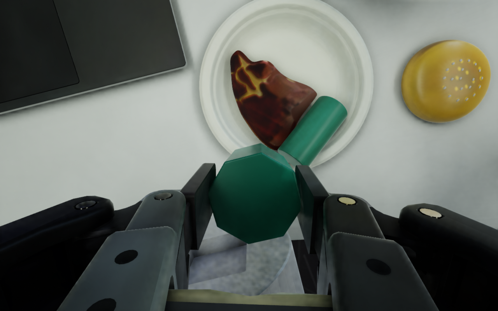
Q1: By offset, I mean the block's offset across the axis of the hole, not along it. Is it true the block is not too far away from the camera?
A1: Yes

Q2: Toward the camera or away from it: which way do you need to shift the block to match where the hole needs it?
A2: Away

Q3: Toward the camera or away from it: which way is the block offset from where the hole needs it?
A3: Toward

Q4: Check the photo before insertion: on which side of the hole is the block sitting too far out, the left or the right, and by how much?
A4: The right, 32.0 mm

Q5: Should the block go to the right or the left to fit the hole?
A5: It should go to the left.

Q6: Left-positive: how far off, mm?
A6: -32.0 mm

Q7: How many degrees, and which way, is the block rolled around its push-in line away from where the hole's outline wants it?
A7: 2.3° clockwise.
